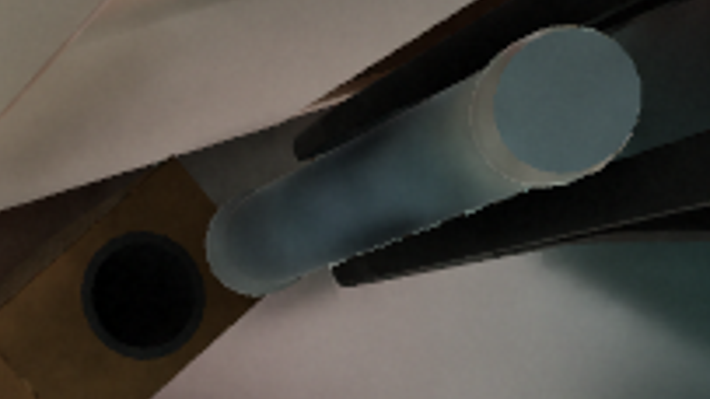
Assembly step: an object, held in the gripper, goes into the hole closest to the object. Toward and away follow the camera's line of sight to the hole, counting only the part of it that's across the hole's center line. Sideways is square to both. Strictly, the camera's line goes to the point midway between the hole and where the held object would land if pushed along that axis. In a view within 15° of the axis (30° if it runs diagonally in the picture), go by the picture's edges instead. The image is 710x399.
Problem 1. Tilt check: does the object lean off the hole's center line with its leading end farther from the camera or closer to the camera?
Farther
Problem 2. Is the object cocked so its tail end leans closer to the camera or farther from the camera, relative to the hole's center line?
Closer
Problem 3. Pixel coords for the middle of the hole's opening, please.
(143, 295)
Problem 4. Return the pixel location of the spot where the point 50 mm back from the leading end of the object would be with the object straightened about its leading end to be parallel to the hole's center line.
(614, 65)
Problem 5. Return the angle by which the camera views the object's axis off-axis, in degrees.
35.0°
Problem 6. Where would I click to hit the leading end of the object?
(257, 243)
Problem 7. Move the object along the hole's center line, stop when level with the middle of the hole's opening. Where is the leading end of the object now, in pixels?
(159, 291)
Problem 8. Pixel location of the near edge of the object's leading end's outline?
(207, 268)
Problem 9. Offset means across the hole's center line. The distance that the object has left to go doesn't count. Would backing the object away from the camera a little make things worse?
Yes
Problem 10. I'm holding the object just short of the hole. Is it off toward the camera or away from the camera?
It's off away from the camera.
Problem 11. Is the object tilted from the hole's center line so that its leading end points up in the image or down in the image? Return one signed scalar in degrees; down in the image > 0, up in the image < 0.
-1.3
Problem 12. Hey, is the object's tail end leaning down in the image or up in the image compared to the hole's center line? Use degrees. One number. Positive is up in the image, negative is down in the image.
-1.3
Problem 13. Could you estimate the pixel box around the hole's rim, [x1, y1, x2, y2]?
[92, 242, 194, 348]
